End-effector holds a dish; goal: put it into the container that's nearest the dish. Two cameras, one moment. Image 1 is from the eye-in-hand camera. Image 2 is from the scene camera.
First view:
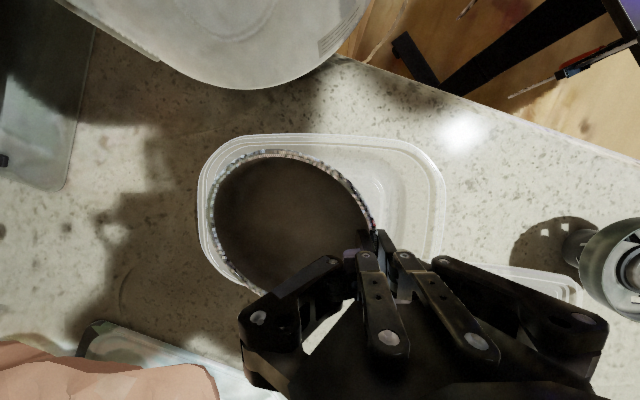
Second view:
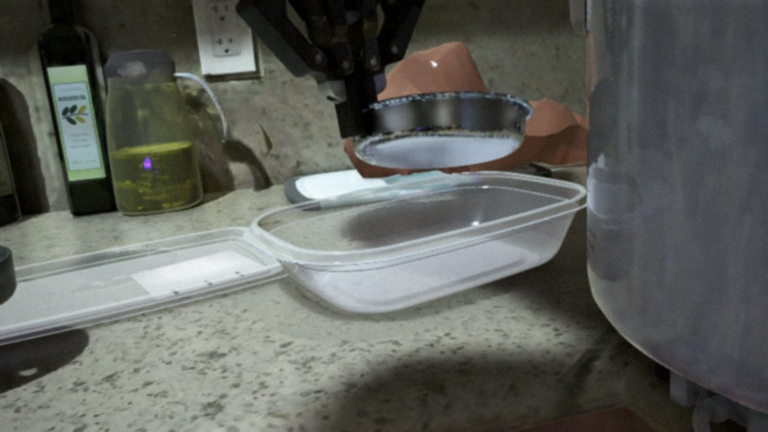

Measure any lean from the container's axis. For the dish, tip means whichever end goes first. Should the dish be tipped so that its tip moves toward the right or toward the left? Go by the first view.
Its tip should move toward the left.

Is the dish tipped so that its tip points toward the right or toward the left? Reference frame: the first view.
Its tip points toward the right.

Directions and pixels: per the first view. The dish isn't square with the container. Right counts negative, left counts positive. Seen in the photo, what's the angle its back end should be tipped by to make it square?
-12°

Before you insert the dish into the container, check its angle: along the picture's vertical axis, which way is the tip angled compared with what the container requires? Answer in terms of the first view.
Up

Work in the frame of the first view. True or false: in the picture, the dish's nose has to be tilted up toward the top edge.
False

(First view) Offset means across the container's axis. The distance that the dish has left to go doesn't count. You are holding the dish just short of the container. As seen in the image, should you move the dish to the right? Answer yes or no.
Yes

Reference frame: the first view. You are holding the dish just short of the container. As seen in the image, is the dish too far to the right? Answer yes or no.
No

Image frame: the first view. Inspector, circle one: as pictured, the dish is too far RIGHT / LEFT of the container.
Left

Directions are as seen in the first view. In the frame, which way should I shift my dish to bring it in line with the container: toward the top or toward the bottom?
bottom

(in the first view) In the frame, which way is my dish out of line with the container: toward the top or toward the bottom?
top

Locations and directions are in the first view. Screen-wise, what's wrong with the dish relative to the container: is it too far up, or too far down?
It's too far up on the screen.
